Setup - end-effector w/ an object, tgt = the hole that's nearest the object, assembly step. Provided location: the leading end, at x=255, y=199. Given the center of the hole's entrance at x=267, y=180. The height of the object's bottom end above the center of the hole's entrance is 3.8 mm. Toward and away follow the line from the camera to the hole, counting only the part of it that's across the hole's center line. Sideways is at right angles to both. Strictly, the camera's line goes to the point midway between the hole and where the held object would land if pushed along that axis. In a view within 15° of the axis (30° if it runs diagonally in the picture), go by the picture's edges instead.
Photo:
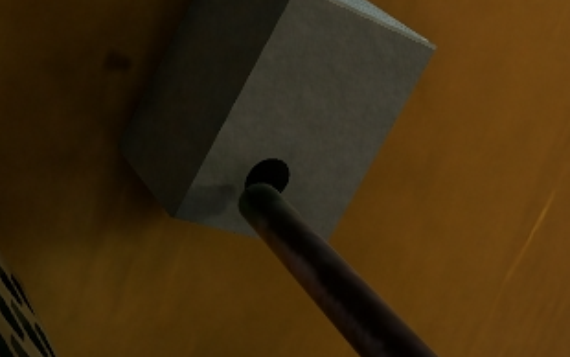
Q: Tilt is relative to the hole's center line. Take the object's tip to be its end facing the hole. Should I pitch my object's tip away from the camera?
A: No.
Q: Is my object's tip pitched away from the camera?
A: Yes.
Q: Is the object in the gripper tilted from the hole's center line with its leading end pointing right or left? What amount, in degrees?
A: 0°
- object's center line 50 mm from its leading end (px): x=350, y=304
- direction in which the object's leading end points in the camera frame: [-0.39, -0.26, 0.88]
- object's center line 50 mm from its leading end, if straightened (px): x=384, y=341
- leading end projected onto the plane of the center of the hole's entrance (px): x=247, y=190
